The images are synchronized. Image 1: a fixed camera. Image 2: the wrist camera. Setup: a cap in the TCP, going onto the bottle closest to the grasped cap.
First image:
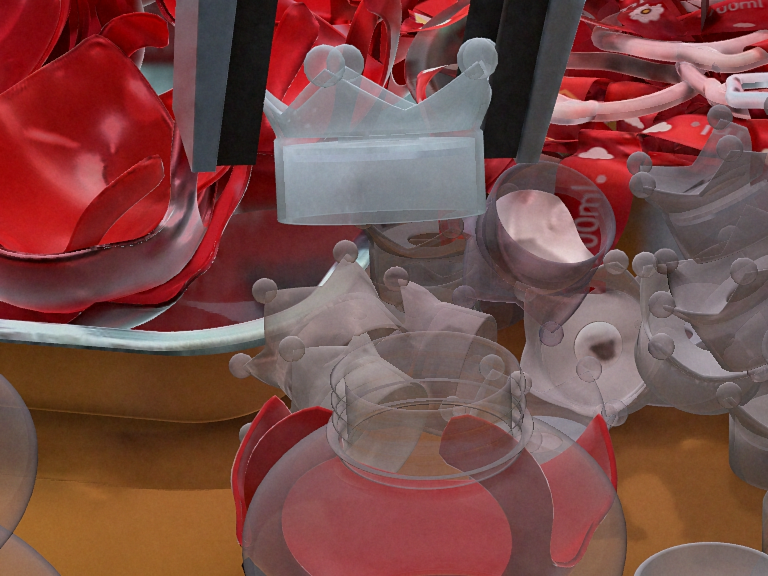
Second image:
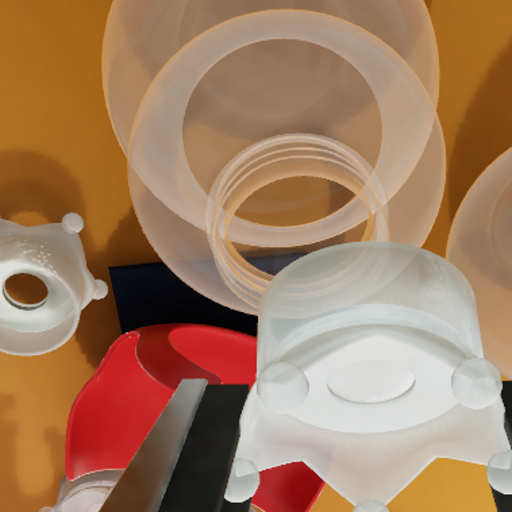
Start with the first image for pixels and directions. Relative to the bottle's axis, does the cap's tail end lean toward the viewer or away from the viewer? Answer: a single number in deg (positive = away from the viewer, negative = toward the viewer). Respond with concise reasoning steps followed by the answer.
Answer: If it were straight, the cap would be seen about 67° from end-on
It's seen about 86° from end-on
Its tail end leans 86 - 67 = 19° away from the viewer, so its leading end points toward the viewer
=> 19
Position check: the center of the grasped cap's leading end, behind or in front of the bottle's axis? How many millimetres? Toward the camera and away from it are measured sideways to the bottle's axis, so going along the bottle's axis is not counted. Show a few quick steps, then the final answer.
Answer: The first image: leading end at (382, 217), bottle at (425, 369)
The second image: leading end at (367, 314), bottle at (303, 248)
Let g be the gap along the axis, d the offset away from the first image's camera, and s the offset to the right in the first image
s ≈ -7.0 mm
In the first image it looks 28.5 mm out along the axis: 0.89 g + 0.45 d = 28.5
In the second image it looks 13.3 mm out along the axis: 0.48 g + 0.82 d - 0.31 s = 13.3
Solving: g = 35.7 mm, d = -7.3 mm
=> in front, 7.3 mm
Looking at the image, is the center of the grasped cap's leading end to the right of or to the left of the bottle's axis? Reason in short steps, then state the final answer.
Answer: Leading end at (382, 217), bottle at (425, 369)
Gap along the axis ≈ 35.5 mm
Pushed straight on, it lands at (390, 388)
Its miss has a component of 36.4 px to the left
Scale that way ≈ 5.21 px/mm
Offset = 36.4 / 5.21 = 7.0 mm
=> left
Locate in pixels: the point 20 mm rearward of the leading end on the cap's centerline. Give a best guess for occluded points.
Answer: (377, 109)
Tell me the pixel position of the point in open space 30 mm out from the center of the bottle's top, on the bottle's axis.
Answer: (419, 227)
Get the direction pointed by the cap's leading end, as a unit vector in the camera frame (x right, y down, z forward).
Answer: [0.04, 0.99, 0.09]
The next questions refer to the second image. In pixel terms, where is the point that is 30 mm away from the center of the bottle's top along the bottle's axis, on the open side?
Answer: (317, 325)
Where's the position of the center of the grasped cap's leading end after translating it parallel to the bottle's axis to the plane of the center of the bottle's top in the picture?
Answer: (343, 223)
